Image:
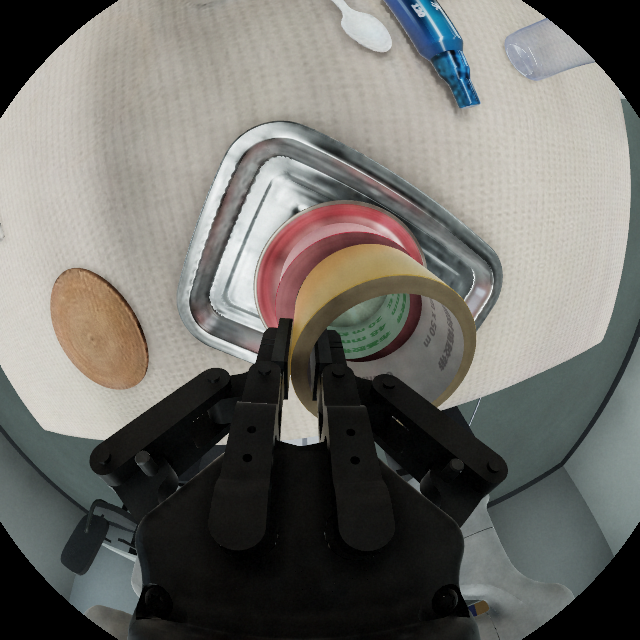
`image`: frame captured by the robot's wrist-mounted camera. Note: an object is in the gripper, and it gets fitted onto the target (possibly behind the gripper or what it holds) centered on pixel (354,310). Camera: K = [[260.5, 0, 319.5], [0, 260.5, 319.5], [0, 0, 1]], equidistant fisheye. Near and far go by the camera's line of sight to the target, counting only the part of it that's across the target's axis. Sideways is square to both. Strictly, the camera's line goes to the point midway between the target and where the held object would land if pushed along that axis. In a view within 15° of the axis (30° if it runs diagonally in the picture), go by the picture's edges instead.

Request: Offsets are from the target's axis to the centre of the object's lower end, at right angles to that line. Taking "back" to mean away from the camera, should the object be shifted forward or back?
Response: forward
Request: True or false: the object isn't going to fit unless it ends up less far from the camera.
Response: True
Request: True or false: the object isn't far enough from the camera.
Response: False
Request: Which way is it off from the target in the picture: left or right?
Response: Right
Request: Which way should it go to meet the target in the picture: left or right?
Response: Left
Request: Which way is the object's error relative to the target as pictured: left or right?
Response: Right
